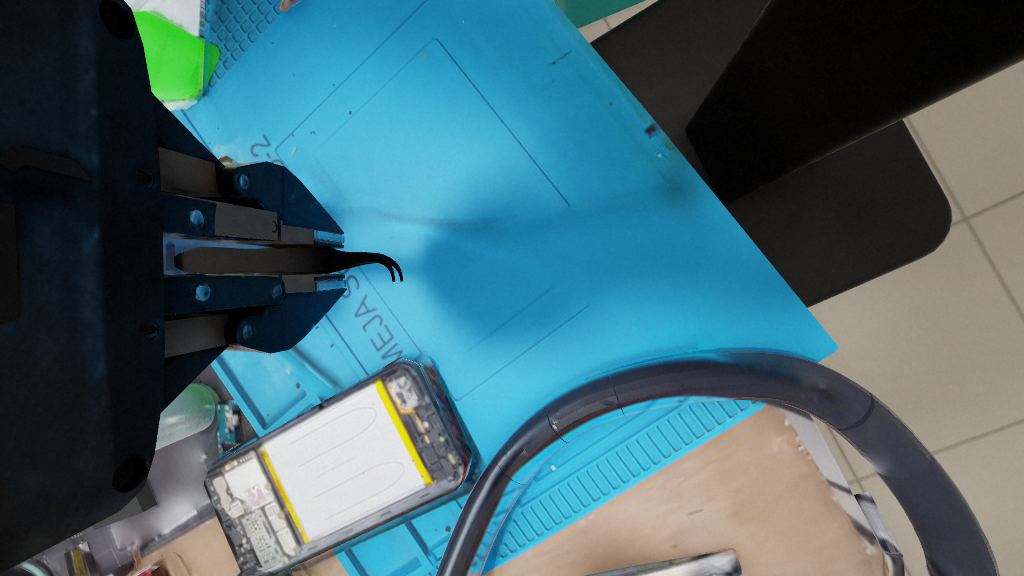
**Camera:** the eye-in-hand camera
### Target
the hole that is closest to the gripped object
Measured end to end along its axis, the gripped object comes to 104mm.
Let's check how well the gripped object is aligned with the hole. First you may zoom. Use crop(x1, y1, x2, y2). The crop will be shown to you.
crop(120, 170, 280, 330)
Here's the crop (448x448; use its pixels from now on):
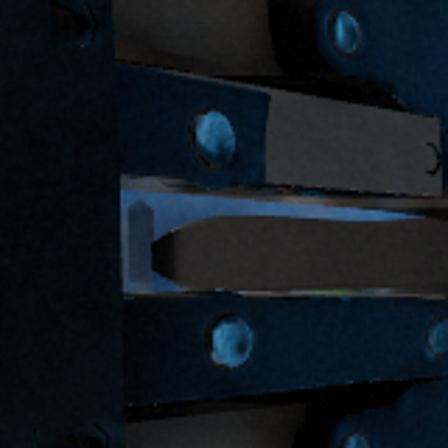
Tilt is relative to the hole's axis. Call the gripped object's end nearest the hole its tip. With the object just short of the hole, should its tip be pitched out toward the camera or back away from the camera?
Out toward the camera
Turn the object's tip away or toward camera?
toward
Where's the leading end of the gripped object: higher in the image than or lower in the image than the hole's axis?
Lower
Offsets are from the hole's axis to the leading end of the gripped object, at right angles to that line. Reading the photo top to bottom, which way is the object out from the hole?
Toward the bottom
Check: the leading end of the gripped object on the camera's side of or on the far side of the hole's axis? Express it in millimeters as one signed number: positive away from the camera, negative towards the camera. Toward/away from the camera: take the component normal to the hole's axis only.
1.7
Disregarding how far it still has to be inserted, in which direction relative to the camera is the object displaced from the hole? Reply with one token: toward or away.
away
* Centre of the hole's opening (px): [141, 245]
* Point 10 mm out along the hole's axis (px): [197, 245]
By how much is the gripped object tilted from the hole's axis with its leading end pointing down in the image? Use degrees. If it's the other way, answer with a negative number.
0
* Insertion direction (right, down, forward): [-0.98, -0.01, 0.19]
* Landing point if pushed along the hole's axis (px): [153, 257]
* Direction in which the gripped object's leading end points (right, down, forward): [-0.97, -0.01, 0.26]
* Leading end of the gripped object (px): [159, 257]
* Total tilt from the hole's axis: 4°
